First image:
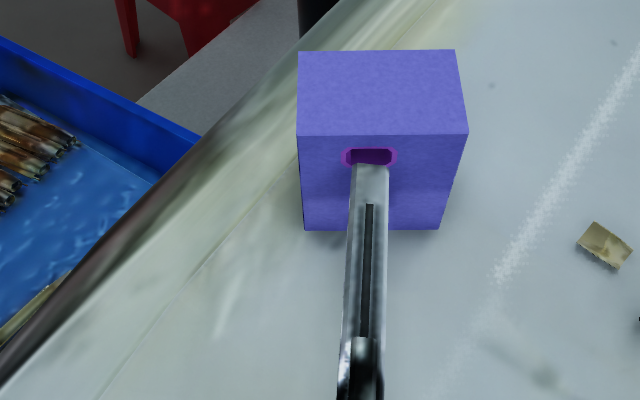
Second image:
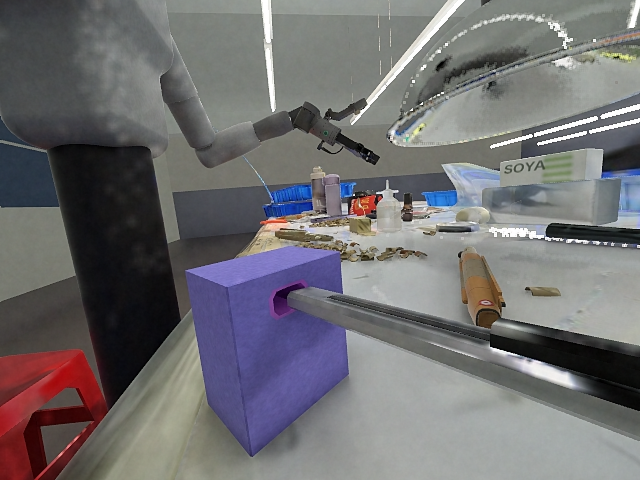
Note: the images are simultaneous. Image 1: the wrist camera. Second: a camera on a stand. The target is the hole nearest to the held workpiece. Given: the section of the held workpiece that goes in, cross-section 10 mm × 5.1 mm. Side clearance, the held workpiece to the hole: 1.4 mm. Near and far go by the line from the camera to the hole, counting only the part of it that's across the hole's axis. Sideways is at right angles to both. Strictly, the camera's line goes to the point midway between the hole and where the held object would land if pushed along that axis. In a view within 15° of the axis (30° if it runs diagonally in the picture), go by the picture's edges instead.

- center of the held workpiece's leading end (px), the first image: [370, 169]
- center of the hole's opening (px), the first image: [368, 157]
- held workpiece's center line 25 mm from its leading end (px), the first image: [366, 248]
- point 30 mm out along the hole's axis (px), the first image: [374, 253]
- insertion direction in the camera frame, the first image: [0.00, -0.85, 0.53]
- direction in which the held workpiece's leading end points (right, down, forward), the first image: [0.09, -0.81, 0.58]
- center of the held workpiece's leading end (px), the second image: [301, 297]
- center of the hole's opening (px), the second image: [290, 298]
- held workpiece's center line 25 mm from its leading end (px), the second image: [365, 316]
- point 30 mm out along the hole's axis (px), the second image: [370, 325]
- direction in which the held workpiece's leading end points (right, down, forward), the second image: [-0.64, -0.01, 0.77]
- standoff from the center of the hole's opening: 5.5 mm
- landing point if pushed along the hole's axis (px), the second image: [289, 293]
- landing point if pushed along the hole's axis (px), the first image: [369, 153]
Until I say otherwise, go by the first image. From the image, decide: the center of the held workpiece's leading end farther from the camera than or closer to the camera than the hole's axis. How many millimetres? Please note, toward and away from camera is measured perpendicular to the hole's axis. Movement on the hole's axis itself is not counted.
1.6 mm closer
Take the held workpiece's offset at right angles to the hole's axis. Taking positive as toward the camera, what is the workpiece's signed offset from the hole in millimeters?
+1.6 mm
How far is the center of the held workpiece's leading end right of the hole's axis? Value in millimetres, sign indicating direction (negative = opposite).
0.2
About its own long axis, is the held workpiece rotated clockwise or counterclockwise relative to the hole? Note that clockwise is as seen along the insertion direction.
clockwise
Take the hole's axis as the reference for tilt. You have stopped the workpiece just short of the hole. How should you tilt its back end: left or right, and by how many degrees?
Right, 5°
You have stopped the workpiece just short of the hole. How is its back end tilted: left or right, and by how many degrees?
Left, 5°
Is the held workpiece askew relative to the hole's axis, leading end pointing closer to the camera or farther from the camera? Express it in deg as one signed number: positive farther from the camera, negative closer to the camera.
4
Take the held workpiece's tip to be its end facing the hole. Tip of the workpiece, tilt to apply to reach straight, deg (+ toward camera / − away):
4°
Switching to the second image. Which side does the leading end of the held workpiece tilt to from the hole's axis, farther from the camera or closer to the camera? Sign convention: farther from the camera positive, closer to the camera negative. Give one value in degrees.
6
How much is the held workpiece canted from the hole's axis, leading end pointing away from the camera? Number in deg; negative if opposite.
6
